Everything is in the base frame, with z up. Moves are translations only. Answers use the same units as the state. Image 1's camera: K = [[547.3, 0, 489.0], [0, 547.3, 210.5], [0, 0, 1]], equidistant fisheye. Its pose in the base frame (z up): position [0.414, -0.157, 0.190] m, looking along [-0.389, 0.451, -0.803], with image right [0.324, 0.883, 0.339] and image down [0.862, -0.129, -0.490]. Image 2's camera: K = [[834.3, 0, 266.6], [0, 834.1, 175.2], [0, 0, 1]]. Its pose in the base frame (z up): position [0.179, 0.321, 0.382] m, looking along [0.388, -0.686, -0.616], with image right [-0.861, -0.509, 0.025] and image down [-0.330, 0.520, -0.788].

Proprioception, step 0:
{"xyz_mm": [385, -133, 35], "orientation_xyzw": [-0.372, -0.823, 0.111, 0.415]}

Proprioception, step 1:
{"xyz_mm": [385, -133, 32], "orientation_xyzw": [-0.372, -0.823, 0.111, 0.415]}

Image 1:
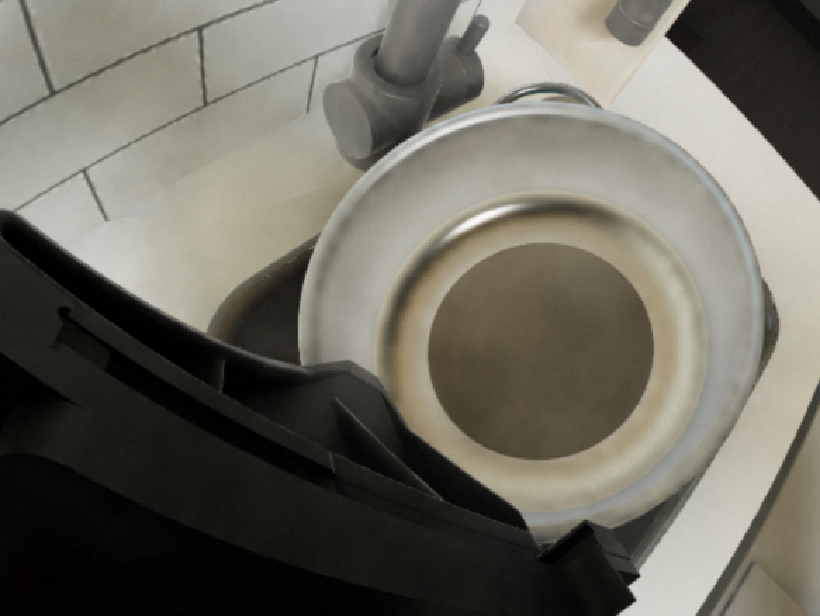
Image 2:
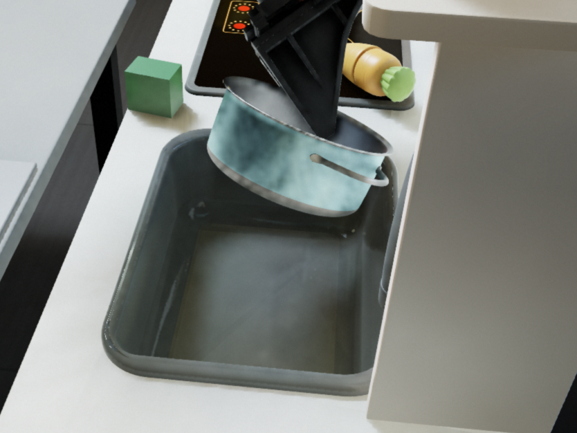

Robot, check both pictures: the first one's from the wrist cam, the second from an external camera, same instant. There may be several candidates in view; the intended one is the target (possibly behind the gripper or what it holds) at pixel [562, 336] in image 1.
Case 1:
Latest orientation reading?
[-0.372, -0.823, 0.111, 0.415]
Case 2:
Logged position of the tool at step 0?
[385, -133, 35]
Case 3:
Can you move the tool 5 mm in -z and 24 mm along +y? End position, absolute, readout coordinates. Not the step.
[385, -109, 27]
